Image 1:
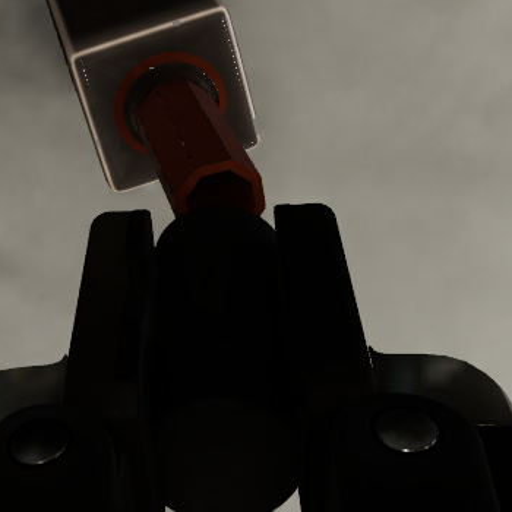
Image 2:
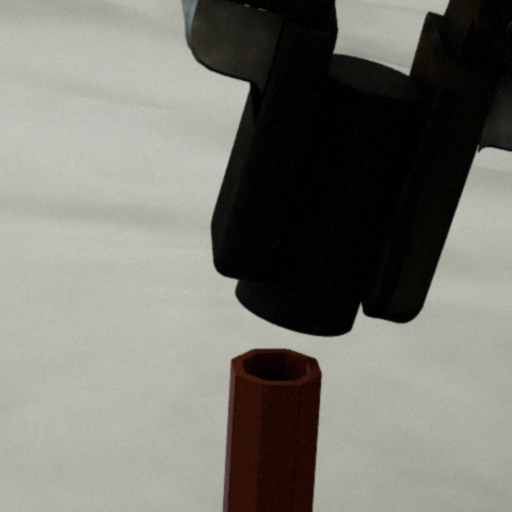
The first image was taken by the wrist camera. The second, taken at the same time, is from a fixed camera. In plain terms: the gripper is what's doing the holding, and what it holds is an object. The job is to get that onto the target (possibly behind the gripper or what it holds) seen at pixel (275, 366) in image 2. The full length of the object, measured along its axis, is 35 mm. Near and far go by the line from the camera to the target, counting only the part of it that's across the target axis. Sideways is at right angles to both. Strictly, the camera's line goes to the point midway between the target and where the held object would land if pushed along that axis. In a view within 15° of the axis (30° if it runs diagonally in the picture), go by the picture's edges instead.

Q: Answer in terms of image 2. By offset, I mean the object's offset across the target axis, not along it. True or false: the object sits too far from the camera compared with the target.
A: True
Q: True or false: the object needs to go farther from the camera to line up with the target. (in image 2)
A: False
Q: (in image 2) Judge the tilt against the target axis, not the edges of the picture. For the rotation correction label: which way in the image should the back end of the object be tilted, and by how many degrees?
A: Left, 14°
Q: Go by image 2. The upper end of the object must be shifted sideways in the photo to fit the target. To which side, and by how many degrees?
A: Left, 14°
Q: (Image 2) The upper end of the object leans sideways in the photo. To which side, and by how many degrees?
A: Right, 14°
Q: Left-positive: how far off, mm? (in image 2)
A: -1.8 mm
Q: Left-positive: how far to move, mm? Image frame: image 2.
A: 1.8 mm
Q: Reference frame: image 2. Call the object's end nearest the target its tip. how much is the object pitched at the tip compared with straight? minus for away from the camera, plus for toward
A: +4°
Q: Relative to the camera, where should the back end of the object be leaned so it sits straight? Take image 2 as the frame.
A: Toward the camera
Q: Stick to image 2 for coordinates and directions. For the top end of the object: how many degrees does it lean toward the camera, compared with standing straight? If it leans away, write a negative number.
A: -4°
